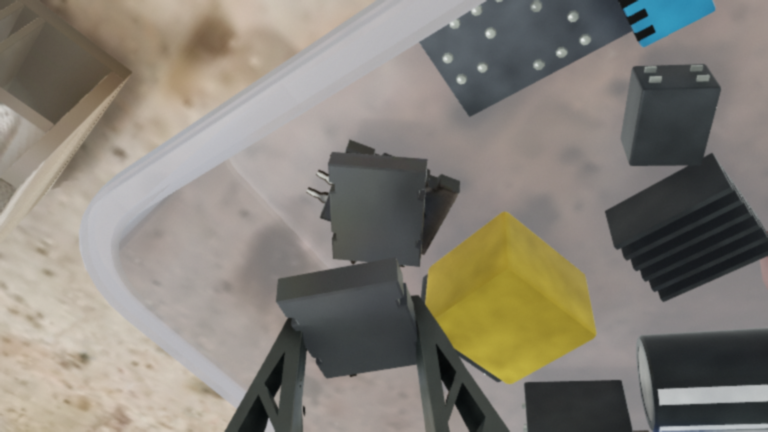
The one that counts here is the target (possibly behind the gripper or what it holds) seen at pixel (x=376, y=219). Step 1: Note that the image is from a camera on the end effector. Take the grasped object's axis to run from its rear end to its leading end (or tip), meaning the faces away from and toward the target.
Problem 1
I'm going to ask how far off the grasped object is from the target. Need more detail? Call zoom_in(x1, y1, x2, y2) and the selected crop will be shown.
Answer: zoom_in(200, 92, 540, 432)
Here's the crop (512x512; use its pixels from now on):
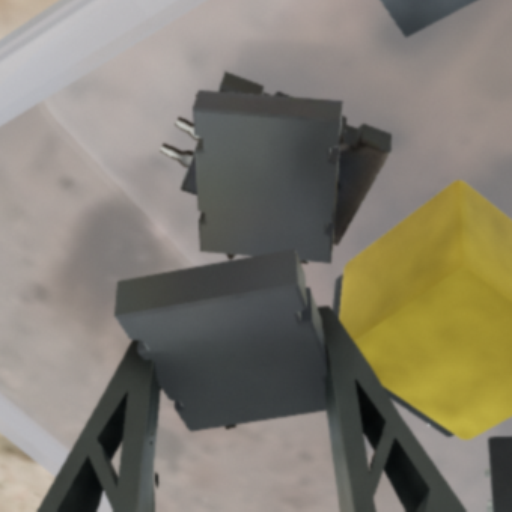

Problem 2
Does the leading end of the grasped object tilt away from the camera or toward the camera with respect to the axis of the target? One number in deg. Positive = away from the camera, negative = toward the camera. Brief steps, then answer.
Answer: If it were straight, the grasped object would be seen about 48° from end-on
It's seen about 56° from end-on
Its rear end leans 56 - 48 = 8° away from the camera, so its leading end points toward the camera
Answer: -8

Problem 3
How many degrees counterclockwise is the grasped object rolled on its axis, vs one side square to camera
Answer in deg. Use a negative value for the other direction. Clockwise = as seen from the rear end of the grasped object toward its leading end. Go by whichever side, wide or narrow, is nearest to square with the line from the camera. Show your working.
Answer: Across its leading end, its midline runs from (156, 343) to (320, 315)
Square to the camera, that would run from (152, 331) to (322, 328)
So it's rolled about 15° counterclockwise
Answer: 15

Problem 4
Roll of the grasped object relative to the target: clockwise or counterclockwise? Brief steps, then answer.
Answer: Across its leading end, its midline runs from (156, 343) to (320, 315)
Matched to the target, that would run from (152, 331) to (322, 327)
So it's rolled about 14° counterclockwise
Answer: counterclockwise

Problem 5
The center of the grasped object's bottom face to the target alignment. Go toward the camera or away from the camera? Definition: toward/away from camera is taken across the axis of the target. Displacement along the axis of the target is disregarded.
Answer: away

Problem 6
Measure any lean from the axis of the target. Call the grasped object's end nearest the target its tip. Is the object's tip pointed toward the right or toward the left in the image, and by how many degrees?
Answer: Toward the left, 10°
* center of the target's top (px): (265, 191)
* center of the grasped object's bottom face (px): (237, 329)
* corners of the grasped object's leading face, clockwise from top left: (117, 279), (295, 247), (341, 372), (190, 397)
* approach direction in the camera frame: [0.12, -0.61, 0.78]
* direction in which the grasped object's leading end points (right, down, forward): [-0.04, -0.73, 0.68]
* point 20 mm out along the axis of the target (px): (244, 292)
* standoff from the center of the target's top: 27.7 mm
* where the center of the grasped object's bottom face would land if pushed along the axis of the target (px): (267, 182)
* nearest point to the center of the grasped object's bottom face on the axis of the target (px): (235, 338)
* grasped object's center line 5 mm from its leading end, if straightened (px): (230, 362)
